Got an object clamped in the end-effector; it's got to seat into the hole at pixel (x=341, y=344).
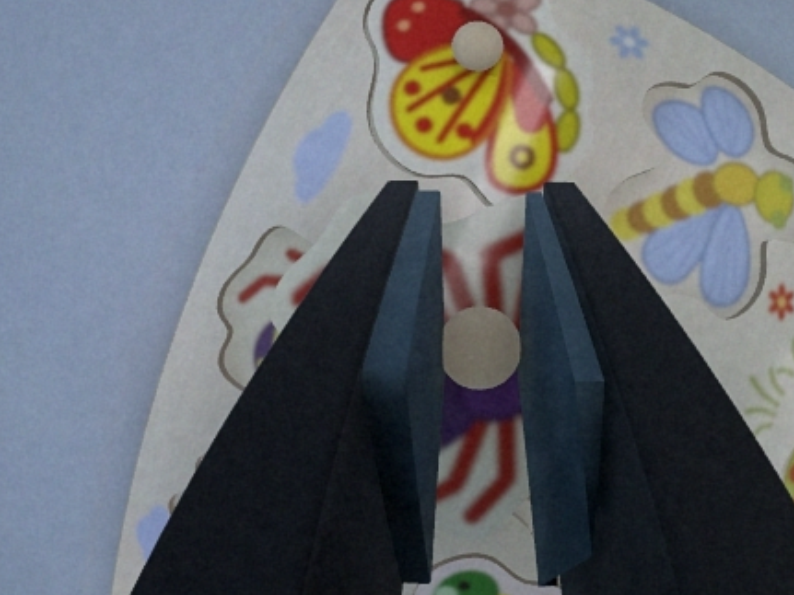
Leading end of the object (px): (466, 365)
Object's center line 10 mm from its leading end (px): (465, 375)
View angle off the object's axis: 9°
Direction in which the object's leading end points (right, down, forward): [-0.02, -0.03, 1.00]
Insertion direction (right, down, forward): [-0.03, -0.02, 1.00]
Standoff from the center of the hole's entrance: 35.3 mm
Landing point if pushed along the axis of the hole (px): (467, 342)
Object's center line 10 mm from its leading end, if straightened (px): (465, 375)
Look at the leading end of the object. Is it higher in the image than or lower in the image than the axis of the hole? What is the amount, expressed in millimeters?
0.5 mm higher
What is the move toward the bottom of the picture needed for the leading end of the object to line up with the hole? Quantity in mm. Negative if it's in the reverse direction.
0.5
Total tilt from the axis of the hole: 1°
